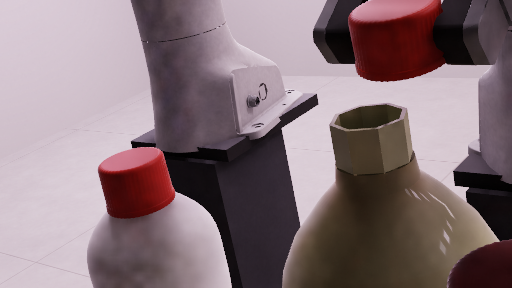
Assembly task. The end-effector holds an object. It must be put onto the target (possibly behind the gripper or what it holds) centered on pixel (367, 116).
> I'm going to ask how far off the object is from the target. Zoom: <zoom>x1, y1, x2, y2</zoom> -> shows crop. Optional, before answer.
<zoom>252, 0, 512, 260</zoom>
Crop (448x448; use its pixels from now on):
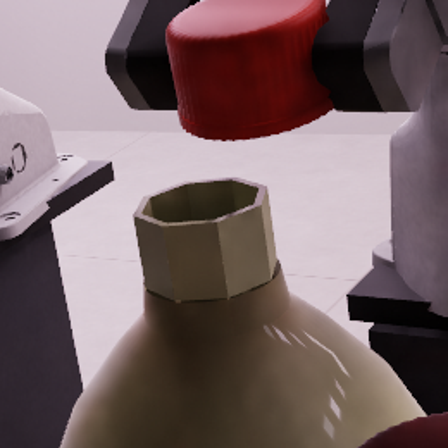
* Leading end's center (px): [261, 105]
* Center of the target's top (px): [199, 200]
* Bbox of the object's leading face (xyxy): [180, 71, 345, 141]
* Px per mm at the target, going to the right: 5.5
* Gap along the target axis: 13.4 mm
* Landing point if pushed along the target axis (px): [270, 172]
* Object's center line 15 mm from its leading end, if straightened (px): [251, 27]

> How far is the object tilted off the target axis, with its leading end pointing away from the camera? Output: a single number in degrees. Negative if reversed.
+6

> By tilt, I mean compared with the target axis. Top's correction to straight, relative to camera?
6° away from the camera.

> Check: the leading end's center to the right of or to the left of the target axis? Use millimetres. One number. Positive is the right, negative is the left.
+13.7

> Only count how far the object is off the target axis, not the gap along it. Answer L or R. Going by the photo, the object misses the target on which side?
R

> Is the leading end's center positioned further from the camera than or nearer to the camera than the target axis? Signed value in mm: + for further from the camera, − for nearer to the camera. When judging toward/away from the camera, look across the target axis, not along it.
+10.1

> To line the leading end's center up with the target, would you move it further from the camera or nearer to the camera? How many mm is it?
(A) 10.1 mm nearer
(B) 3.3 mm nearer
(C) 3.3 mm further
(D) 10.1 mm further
A

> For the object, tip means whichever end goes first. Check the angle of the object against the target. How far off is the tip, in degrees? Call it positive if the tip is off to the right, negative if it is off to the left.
+4°
